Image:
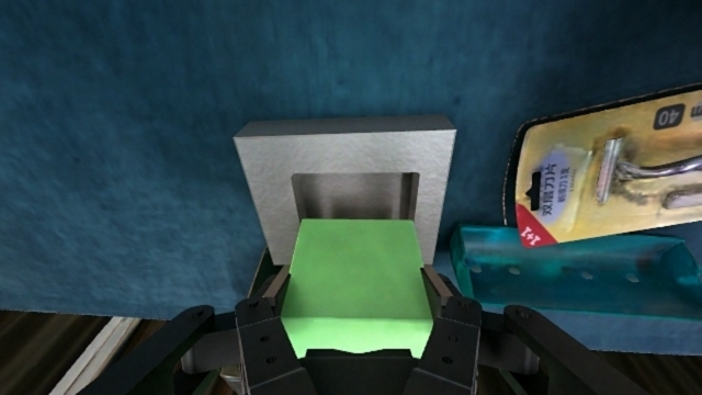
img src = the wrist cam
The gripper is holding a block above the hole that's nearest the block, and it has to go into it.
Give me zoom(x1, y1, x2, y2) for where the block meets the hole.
zoom(200, 125, 470, 395)
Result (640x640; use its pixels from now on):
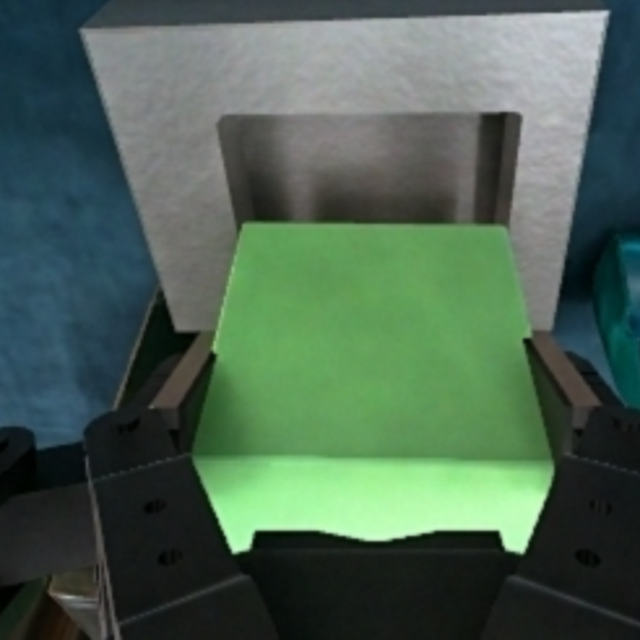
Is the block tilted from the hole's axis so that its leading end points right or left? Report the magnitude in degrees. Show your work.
Leading end at [372, 297]
50 mm back along its center line: [365, 461]
If it were straight, that would be at [366, 457]
The difference has a component of 1.3 px left
At about 4.33 px/mm, that's 1.3 / 4.33 = 0.3 mm
Its tail end leans asin(0.3 / 50) = 0° that way
Answer: 0°
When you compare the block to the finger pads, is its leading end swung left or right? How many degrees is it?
2° right
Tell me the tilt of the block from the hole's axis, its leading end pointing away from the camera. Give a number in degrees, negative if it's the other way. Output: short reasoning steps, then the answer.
Leading end at [372, 297]
50 mm back along its center line: [365, 461]
If it were straight, that would be at [366, 457]
The difference has a component of 4.8 px away from the camera
At about 2.42 px/mm, that's 4.8 / 2.42 = 2.0 mm
Its tail end leans asin(2.0 / 50) = 2° that way, so its leading end points towards the camera
Answer: -2
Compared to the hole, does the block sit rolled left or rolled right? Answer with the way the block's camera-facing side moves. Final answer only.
Right
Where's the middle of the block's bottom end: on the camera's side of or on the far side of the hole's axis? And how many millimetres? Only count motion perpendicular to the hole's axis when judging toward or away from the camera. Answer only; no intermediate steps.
26.7 mm to the far side
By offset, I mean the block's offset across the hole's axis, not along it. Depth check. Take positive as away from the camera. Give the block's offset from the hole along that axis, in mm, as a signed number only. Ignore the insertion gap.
+26.7
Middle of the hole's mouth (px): [370, 218]
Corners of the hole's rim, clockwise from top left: [211, 115], [523, 107], [501, 302], [251, 303]
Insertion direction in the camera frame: [0.04, -0.57, 0.82]
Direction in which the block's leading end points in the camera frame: [0.05, -0.60, 0.80]
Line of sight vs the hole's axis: 39°
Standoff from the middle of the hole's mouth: 3.8 mm
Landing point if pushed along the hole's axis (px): [372, 288]
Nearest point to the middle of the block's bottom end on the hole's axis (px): [370, 227]
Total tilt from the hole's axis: 2°
